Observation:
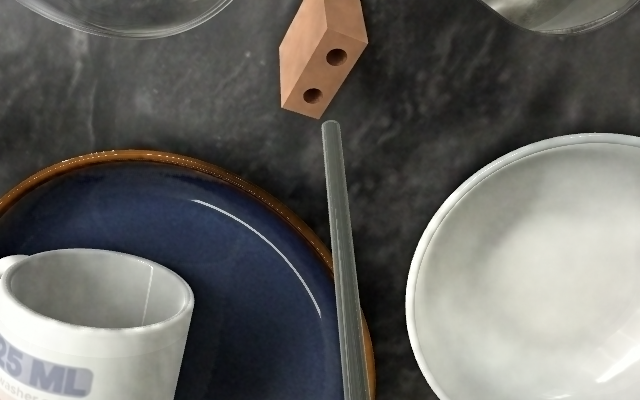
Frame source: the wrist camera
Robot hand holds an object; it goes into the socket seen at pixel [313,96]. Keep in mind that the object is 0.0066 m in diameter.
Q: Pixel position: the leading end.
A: (330, 126)

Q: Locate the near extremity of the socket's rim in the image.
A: (312, 88)

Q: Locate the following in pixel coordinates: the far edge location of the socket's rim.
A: (313, 103)

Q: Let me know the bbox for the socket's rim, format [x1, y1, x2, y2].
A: [303, 88, 323, 103]

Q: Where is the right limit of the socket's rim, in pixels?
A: (323, 95)

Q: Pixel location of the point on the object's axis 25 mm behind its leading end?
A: (335, 178)

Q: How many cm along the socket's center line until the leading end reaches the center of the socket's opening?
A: 0.86 cm

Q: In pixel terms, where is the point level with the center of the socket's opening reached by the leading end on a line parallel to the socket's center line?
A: (328, 110)

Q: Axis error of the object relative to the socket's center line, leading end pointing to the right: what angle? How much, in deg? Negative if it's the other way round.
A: 0.5

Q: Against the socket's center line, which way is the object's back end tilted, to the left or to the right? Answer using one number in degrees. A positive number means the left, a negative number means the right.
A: 0.5

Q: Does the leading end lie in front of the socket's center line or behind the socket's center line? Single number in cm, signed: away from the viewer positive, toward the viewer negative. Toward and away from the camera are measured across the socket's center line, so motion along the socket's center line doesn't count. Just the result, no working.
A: 0.77

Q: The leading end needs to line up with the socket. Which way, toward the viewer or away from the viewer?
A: toward
